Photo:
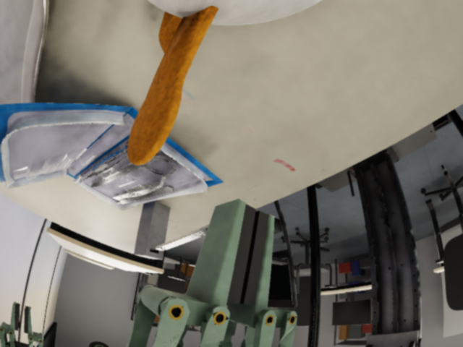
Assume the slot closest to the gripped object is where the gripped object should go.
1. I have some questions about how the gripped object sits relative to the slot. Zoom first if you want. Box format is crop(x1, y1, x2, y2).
crop(130, 220, 230, 320)
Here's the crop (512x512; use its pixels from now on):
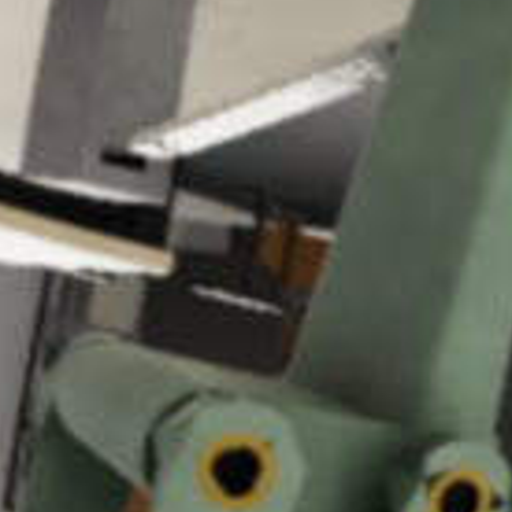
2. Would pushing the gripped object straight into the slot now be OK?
No. Swing the gripped object's tail end 8.6 deg down in the image and 14.4 deg away from the camera, pivoting on its leading end. Turn it 2.3 deg counterclockwise, as seen from its tail end. Move the gripped object 1.6 mm down in the image and 8.3 mm away from the camera. Then push it straight in.
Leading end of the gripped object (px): (146, 150)
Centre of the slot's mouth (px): (124, 157)
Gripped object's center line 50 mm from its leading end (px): (264, 104)
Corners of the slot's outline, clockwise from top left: (102, 141), (147, 153), (144, 173), (99, 161)
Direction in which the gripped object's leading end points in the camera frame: [-0.65, 0.43, 0.63]
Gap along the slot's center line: 19.0 mm
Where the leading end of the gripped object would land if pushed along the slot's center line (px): (92, 149)
